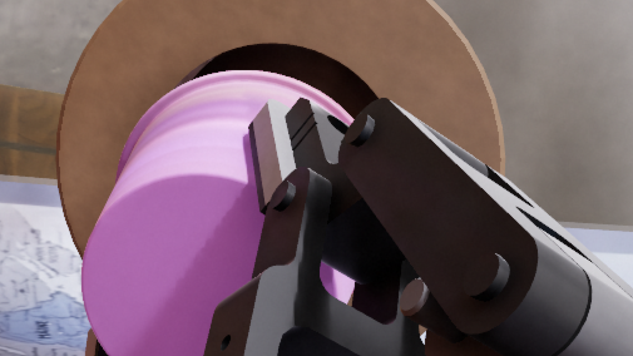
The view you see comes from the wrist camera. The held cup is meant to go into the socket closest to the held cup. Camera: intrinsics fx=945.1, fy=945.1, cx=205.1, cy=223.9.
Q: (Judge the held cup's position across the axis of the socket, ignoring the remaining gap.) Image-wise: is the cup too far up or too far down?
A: Too far down
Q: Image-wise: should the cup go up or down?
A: Up
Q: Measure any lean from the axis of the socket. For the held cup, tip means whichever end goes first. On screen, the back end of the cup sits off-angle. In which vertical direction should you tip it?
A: Up
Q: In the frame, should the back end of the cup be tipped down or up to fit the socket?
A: up
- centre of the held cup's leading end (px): (249, 204)
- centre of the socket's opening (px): (270, 173)
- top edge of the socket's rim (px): (273, 43)
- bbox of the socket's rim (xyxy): [145, 43, 401, 295]
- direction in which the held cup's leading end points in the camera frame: [0.20, -0.36, 0.91]
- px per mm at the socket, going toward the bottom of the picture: 3.7
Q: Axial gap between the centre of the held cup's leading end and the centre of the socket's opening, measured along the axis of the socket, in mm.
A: Unclear from nearly end-on: about 11 to 37 mm. A side view would settle it.
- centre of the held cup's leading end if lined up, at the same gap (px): (261, 190)
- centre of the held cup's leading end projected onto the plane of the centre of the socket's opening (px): (259, 186)
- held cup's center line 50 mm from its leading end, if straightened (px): (214, 263)
